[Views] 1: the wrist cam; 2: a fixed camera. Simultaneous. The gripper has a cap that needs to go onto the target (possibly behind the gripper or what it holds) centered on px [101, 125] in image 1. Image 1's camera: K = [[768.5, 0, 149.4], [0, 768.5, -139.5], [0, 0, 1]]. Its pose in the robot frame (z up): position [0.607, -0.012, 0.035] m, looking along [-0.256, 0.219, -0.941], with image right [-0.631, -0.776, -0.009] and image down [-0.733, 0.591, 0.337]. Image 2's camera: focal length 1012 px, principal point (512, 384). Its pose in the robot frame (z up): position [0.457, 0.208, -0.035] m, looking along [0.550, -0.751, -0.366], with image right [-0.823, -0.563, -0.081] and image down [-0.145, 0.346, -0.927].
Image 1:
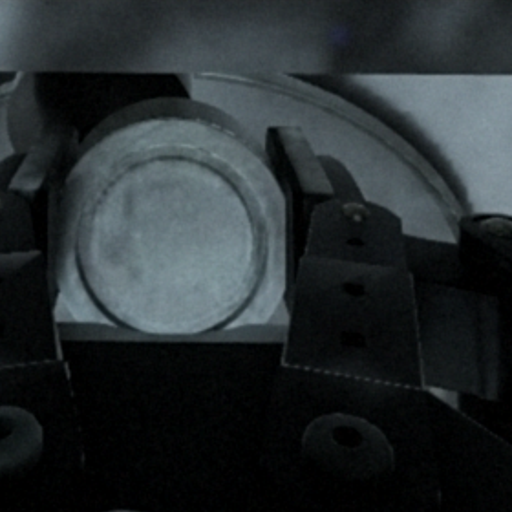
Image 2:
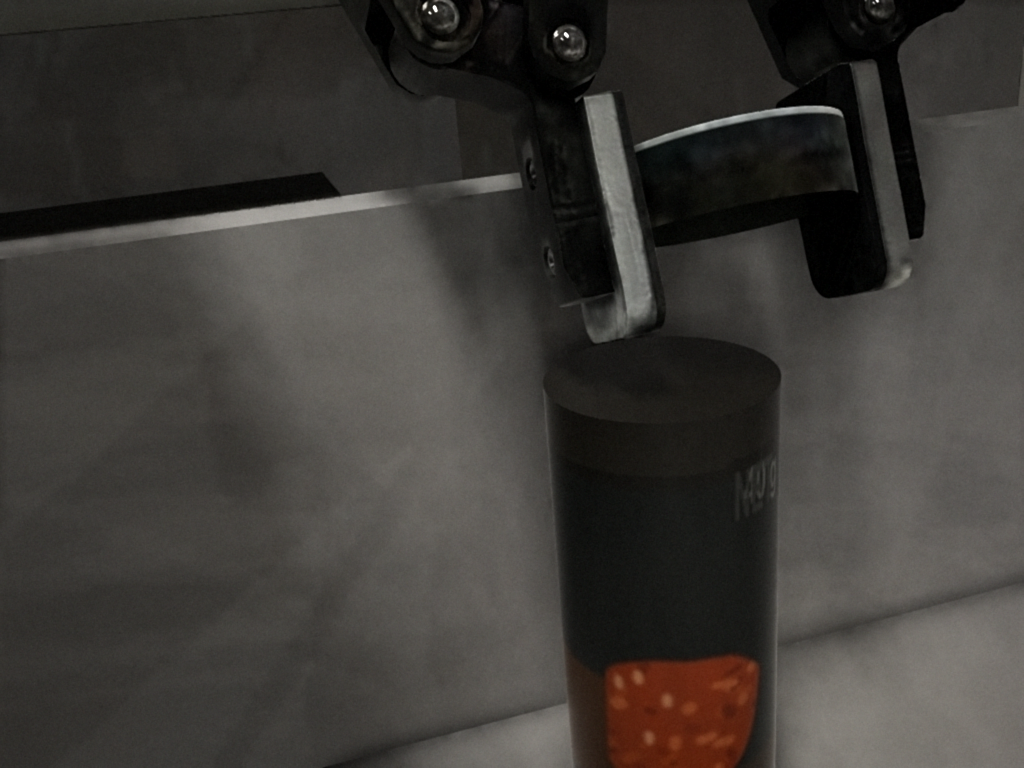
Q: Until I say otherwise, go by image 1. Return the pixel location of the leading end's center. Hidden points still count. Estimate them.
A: (170, 209)

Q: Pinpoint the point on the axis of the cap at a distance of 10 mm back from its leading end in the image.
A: (171, 234)

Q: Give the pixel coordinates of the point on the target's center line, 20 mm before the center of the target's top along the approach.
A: (94, 196)

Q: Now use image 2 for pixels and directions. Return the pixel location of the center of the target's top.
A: (660, 375)

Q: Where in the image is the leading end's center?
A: (732, 222)

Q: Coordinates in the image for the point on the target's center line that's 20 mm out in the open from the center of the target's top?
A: (656, 261)

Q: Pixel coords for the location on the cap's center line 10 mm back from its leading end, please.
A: (720, 163)

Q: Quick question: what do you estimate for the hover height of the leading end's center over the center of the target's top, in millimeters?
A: 24.2

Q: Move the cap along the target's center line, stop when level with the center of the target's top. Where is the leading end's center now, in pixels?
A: (732, 359)

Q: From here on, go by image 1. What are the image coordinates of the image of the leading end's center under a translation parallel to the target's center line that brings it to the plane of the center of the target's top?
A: (168, 121)

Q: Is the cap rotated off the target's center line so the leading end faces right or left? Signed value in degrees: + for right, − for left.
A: 1

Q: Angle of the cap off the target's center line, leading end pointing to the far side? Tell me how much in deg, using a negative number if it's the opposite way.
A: 22

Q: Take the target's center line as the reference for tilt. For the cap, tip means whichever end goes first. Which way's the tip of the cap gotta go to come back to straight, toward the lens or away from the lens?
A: Toward

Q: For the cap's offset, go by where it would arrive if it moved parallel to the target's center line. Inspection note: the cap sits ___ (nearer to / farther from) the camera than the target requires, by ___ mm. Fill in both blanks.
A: Nearer to, 1.6 mm

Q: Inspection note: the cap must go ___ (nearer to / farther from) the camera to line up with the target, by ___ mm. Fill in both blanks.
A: Farther from, 1.6 mm
